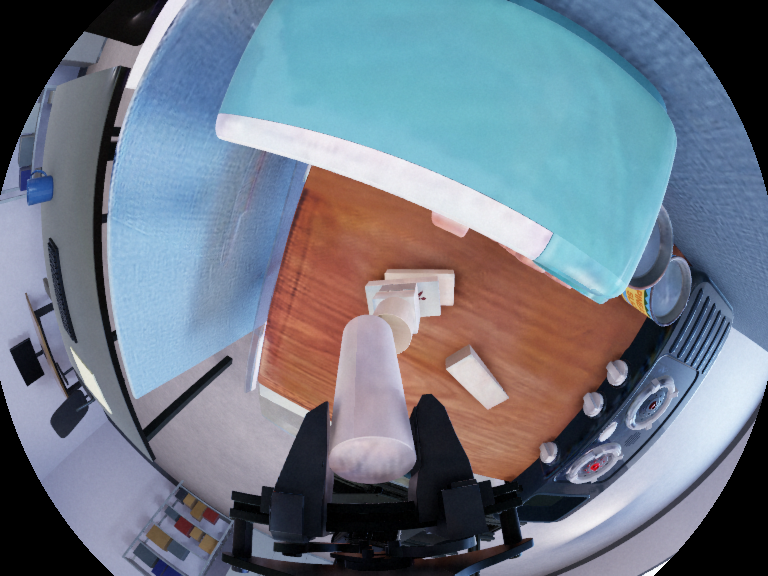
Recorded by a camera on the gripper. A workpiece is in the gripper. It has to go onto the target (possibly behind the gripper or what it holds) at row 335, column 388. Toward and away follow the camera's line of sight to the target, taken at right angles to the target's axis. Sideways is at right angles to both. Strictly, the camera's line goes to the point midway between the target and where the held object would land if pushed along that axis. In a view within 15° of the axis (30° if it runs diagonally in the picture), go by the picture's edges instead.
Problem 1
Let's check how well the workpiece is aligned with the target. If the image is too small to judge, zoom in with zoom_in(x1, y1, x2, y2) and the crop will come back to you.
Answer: zoom_in(220, 240, 500, 520)
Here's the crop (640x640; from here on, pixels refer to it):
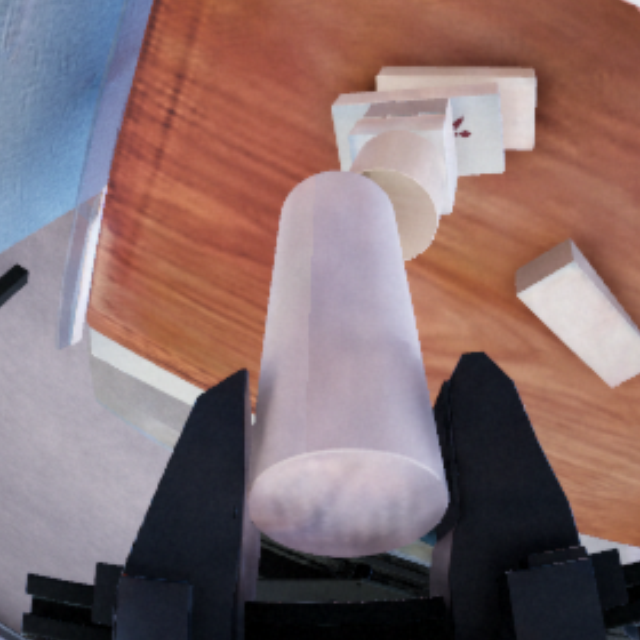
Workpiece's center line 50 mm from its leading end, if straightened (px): (277,341)
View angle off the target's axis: 30°
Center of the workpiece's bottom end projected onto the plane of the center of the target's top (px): (345,205)
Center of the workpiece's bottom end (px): (337,221)
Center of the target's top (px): (384,217)
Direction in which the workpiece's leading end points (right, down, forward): [-0.07, -0.33, 0.94]
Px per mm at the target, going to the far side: 3.2

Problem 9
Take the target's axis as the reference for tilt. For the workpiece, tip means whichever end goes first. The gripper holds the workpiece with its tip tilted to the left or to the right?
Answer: The tip is tilted to the left.

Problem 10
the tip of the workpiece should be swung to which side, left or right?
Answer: right

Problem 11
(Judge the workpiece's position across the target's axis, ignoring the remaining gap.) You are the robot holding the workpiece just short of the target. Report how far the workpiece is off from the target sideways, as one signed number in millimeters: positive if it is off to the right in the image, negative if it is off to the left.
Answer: -11 mm

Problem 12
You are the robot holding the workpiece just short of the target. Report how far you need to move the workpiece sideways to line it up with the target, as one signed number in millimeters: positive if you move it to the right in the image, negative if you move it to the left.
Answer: +11 mm
